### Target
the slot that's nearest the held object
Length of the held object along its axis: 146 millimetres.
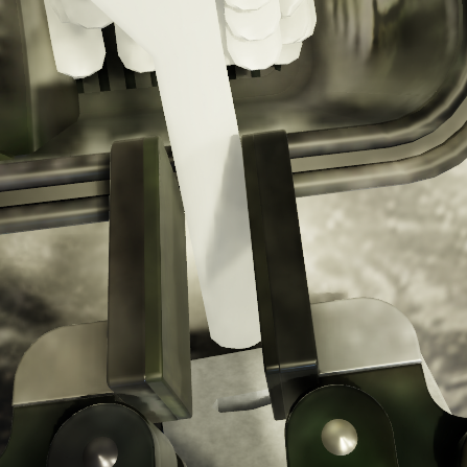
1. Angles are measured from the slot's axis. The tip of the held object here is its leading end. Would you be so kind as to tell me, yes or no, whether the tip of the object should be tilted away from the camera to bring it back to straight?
No
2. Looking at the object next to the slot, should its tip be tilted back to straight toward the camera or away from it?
Its tip should be tilted back toward the camera.
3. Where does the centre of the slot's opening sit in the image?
(248, 401)
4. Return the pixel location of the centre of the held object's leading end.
(247, 344)
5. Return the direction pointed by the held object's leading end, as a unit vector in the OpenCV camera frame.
[0.10, 0.62, 0.78]
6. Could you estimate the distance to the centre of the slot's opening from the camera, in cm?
15.8 cm
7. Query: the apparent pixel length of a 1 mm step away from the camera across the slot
3.6
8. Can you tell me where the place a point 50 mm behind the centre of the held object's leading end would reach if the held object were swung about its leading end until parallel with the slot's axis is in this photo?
(237, 129)
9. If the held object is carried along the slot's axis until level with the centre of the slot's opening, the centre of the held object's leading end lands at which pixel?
(249, 401)
